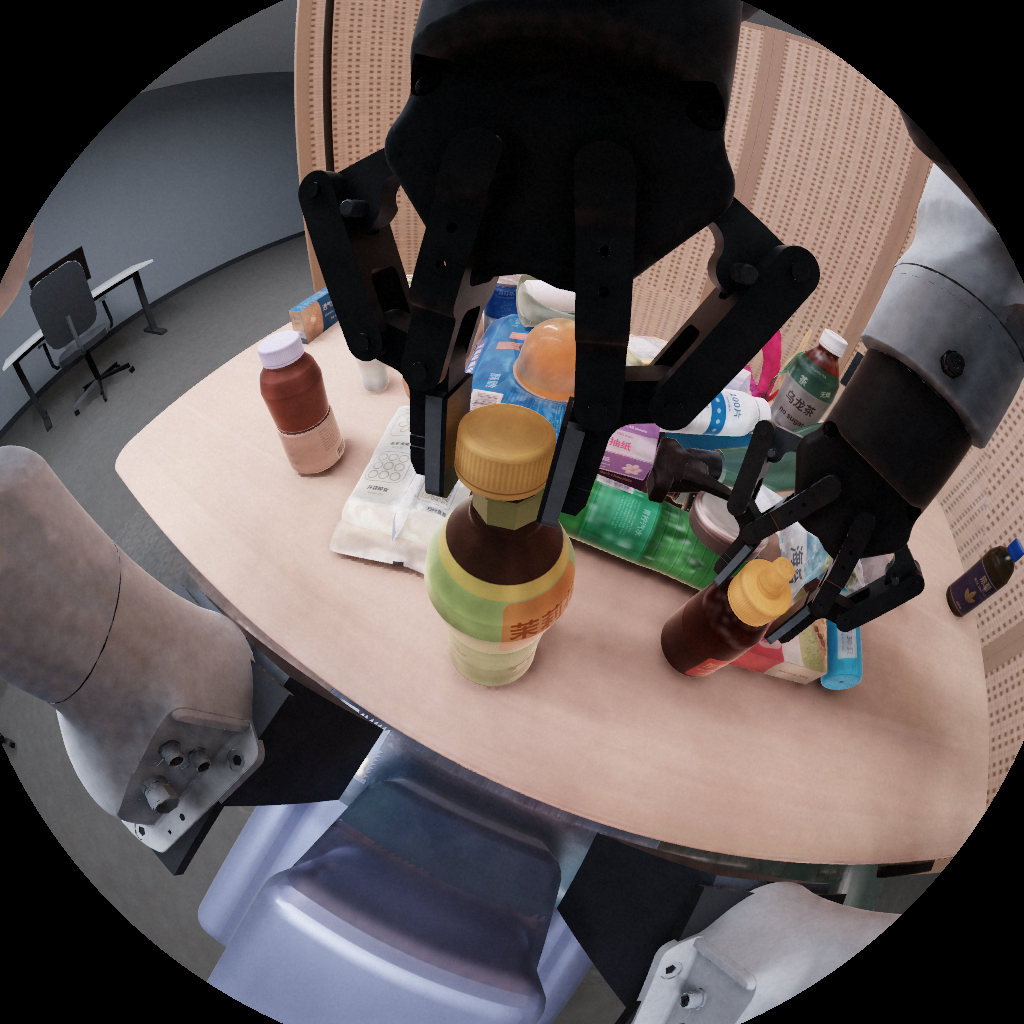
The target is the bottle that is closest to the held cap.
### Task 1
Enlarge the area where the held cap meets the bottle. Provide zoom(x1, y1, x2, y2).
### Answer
zoom(400, 400, 560, 560)
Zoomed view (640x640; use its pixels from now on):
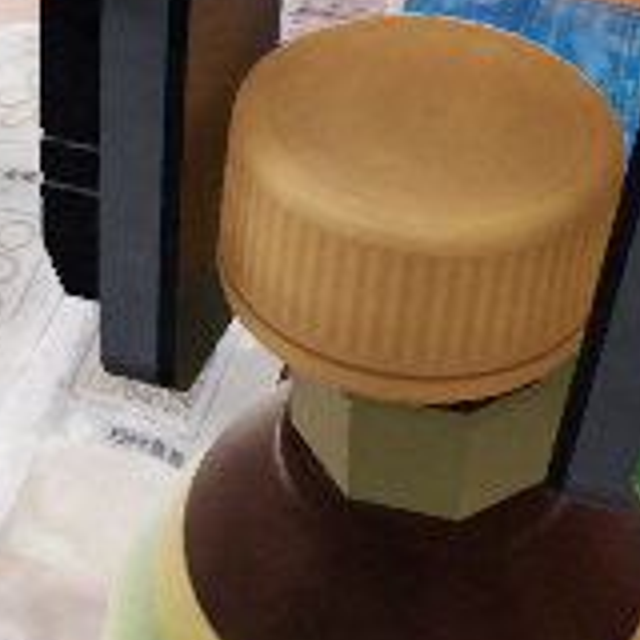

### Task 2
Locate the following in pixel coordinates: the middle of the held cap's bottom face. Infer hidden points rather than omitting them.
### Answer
[410, 272]

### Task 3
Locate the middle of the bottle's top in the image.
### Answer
[440, 311]

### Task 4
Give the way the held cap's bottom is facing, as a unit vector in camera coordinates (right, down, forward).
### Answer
[-0.11, 0.67, 0.74]

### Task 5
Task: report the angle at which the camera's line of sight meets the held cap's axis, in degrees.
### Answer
48.9°

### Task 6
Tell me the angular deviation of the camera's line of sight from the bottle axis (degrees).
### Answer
43.7°

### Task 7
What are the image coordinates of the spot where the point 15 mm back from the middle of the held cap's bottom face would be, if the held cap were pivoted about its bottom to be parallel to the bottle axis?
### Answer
[421, 133]

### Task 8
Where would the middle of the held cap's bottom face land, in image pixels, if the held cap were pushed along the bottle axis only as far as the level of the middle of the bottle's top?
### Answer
[405, 329]

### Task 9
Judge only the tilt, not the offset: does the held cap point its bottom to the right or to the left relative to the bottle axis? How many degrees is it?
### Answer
Left, 2.0°

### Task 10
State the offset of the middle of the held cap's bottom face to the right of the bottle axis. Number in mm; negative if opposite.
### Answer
-2.9

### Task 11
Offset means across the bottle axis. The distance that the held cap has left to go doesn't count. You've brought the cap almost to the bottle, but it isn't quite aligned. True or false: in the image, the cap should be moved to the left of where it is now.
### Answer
False

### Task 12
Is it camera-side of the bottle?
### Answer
Yes.

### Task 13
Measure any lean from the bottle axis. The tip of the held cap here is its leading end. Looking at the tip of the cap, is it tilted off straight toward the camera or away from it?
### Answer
Toward

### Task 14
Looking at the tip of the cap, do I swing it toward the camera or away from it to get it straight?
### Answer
Away
